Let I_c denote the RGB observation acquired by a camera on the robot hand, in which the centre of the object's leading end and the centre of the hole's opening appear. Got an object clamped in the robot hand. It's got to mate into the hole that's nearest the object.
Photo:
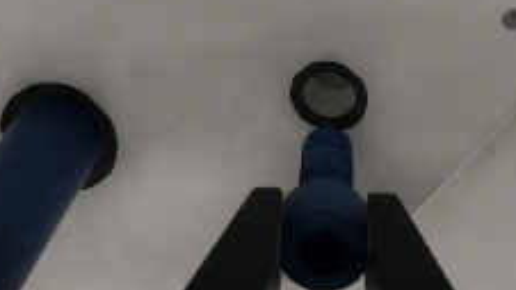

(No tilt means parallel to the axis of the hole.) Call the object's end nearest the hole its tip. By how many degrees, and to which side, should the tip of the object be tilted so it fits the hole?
3.7° to the right
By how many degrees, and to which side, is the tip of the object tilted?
3.7° to the left
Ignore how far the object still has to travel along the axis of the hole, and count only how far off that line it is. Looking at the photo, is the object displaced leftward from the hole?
No
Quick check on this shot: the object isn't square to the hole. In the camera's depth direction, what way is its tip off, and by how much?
Away from the camera, 5.7°
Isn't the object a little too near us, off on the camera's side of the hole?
No
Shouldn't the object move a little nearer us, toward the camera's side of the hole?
Yes
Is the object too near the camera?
No
